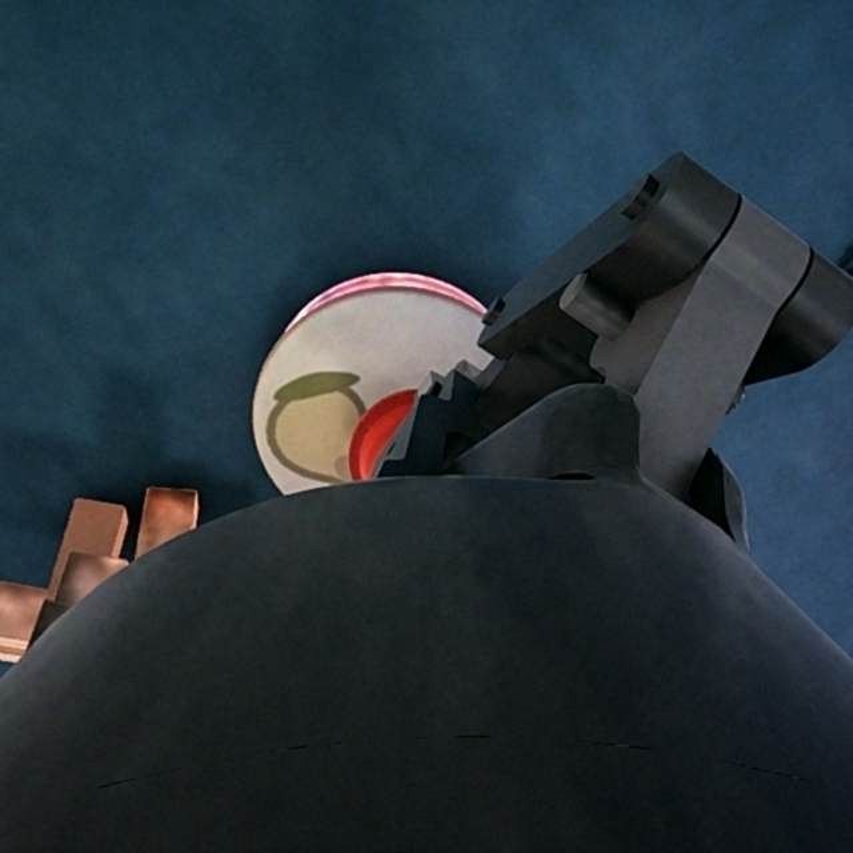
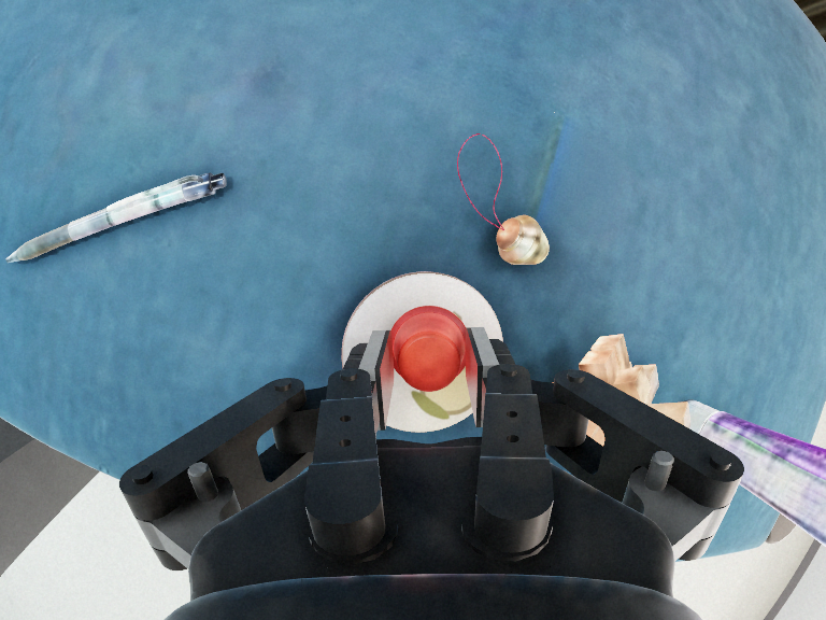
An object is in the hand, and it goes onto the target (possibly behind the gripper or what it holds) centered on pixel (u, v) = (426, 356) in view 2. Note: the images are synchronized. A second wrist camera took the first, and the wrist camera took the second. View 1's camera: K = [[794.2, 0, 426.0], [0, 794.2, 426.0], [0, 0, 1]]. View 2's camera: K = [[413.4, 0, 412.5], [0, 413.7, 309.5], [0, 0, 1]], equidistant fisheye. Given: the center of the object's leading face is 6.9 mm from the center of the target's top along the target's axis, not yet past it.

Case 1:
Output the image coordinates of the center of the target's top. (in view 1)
[395, 428]
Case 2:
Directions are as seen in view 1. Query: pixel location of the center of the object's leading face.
[416, 454]
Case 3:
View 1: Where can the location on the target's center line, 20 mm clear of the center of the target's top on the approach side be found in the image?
[396, 470]
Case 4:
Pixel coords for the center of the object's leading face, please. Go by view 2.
[429, 346]
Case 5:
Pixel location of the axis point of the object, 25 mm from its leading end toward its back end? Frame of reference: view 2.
[429, 362]
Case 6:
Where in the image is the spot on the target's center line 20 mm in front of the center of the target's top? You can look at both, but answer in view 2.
[436, 368]
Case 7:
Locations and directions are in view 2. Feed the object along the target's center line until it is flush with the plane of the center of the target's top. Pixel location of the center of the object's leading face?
[425, 342]
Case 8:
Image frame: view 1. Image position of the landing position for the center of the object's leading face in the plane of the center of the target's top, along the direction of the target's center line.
[415, 440]
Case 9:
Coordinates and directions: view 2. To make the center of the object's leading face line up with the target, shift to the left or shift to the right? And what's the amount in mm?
0 mm
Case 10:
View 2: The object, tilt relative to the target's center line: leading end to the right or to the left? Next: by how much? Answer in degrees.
Right, 11.5°
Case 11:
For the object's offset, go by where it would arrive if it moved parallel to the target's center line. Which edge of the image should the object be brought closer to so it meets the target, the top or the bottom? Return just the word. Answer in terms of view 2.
bottom
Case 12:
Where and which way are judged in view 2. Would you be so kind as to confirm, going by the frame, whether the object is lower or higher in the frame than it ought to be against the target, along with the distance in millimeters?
Higher, 6 mm
